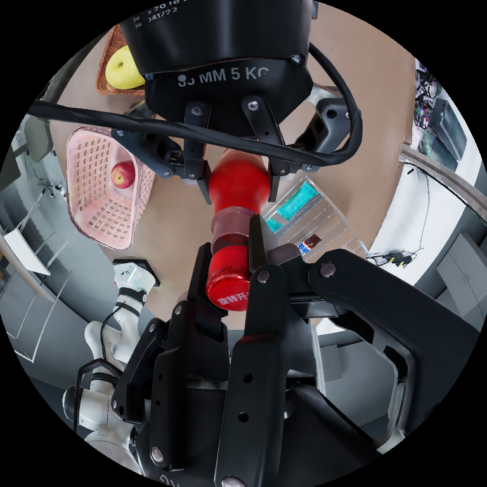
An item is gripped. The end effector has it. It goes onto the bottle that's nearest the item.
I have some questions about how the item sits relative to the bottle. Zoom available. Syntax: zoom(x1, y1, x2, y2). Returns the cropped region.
zoom(180, 190, 290, 300)
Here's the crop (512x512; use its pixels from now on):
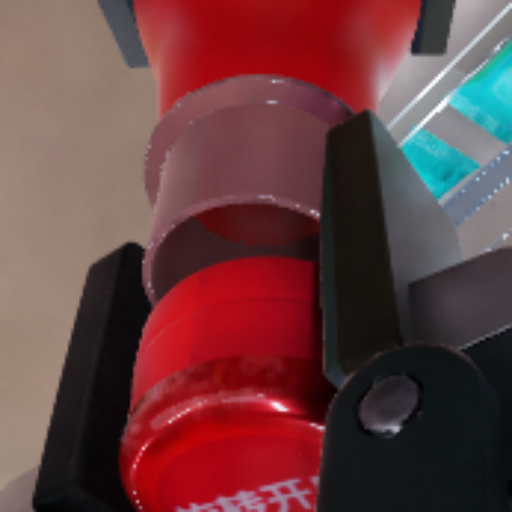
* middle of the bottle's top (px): (254, 285)
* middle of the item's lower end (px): (271, 355)
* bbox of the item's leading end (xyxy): [142, 252, 401, 437]
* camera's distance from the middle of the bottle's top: 8.4 cm
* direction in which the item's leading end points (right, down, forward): [0.01, -0.61, 0.79]
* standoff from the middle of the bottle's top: 2.9 mm
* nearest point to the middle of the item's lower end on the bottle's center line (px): (252, 305)
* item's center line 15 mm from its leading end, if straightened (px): (266, 473)
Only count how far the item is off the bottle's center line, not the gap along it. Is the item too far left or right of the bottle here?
right
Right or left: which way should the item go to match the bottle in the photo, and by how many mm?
Left, 2.3 mm
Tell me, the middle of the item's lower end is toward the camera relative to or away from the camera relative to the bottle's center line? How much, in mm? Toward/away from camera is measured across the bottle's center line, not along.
away, 7.6 mm
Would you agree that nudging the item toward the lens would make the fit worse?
No
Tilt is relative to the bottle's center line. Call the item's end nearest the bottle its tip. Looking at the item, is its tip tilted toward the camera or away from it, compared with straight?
away
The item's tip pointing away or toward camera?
away
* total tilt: 5°
